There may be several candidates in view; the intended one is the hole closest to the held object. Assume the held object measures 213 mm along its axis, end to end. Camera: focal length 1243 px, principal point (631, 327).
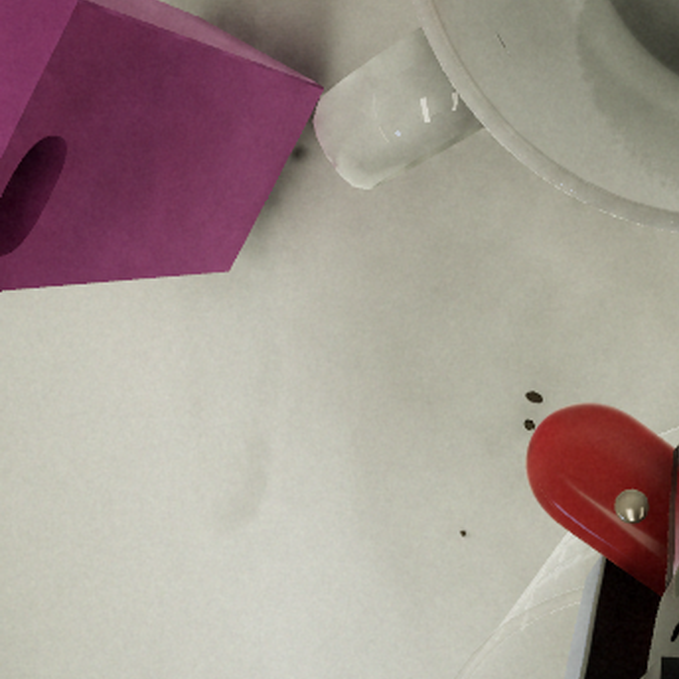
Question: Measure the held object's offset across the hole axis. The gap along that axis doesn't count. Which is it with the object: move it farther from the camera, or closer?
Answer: Move it closer to the camera, 2.8 mm.

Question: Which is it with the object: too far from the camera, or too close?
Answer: Too far from the camera, 2.8 mm.

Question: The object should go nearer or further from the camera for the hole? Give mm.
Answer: Nearer, 2.8 mm.

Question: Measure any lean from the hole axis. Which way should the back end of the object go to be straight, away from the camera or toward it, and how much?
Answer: Away from the camera, 2 degrees.

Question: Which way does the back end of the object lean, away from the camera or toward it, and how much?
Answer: Toward the camera, 2 degrees.

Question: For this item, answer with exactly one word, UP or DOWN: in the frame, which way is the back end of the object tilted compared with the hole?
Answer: DOWN

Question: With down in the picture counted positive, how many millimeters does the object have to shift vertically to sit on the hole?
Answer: 7.0 mm
